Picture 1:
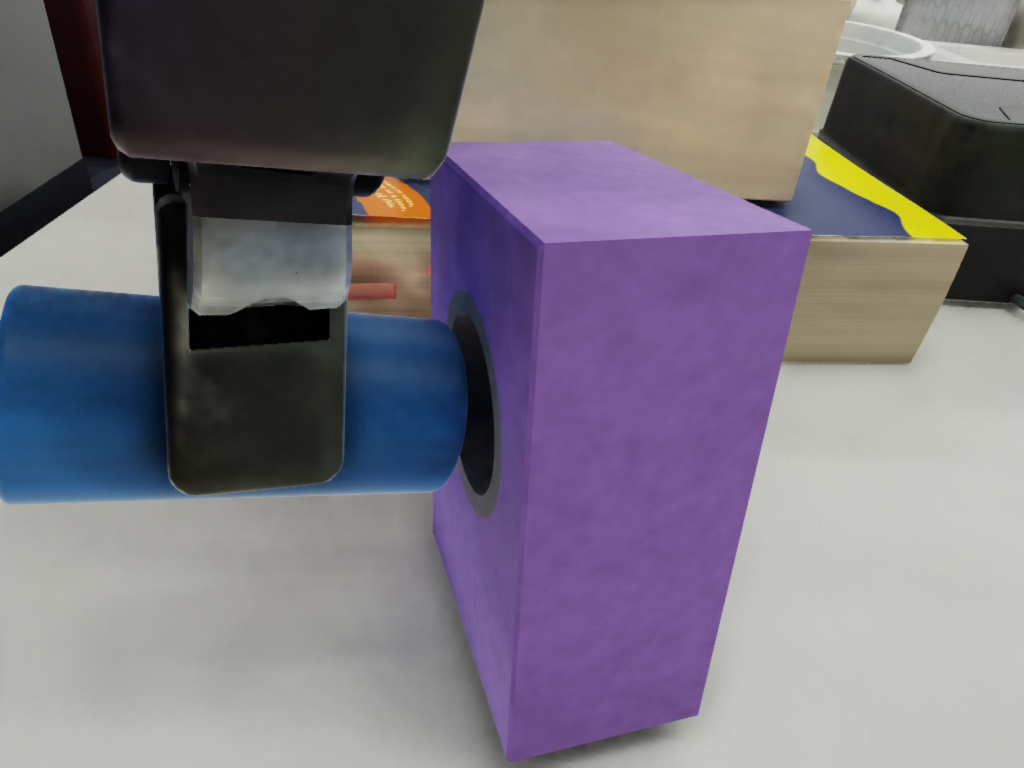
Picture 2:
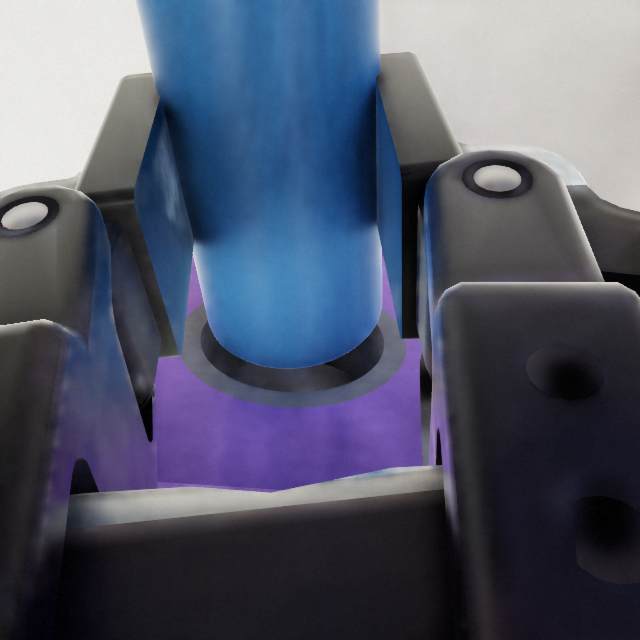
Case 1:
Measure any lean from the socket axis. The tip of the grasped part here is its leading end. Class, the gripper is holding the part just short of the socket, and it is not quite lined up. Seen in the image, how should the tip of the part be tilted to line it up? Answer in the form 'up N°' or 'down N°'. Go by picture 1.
up 7°
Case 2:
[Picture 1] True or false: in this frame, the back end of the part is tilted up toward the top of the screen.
True
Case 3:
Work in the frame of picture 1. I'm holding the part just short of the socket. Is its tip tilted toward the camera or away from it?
Away from the camera.
